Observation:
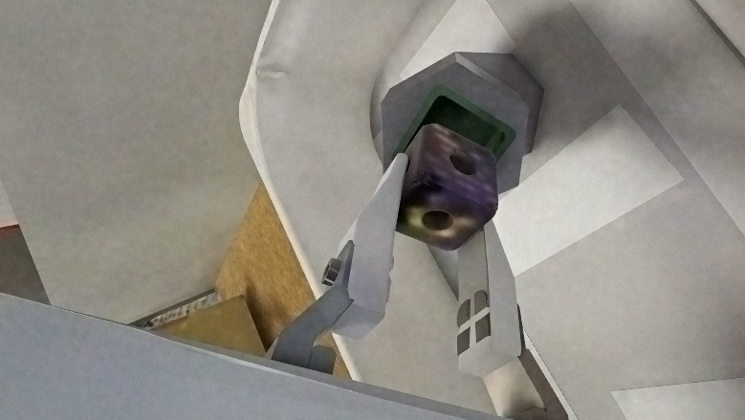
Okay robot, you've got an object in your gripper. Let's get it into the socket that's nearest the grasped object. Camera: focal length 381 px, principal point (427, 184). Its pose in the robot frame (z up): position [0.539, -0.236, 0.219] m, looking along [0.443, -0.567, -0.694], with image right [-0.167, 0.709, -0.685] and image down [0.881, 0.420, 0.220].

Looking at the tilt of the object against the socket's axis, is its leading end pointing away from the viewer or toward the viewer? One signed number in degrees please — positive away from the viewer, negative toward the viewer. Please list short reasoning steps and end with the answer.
If it were straight, the object would be seen about 23° from end-on
It's seen about 42° from end-on
Its back end leans 42 - 23 = 19° away from the viewer, so its leading end points toward the viewer
=> -19

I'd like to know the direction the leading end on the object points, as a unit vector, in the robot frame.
[-0.33, -0.63, -0.70]

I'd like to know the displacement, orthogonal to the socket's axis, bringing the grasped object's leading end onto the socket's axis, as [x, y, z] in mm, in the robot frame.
[-0.5, 3.2, -2.8]

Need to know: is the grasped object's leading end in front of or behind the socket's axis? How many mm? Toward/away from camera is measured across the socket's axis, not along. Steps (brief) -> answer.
Leading end at (443, 160), socket at (452, 147)
Gap along the axis ≈ 16.9 mm
Pushed straight in, it lands at (443, 146)
Its miss has a component of 0.7 px toward the viewer
Scale that way ≈ 1.96 px/mm
Offset = 0.7 / 1.96 = 0.4 mm
=> 0.4 mm in front

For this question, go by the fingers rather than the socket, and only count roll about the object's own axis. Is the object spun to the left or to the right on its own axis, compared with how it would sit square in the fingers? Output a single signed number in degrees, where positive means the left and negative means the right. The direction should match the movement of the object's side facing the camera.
1

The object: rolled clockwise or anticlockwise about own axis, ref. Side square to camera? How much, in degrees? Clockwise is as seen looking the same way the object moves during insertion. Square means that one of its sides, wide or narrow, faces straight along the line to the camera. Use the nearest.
27° clockwise

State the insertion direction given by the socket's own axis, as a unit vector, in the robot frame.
[0.00, -0.66, -0.75]
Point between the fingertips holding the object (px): (433, 186)
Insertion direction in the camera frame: [0.04, -0.44, 0.90]
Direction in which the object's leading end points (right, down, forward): [0.09, -0.71, 0.70]
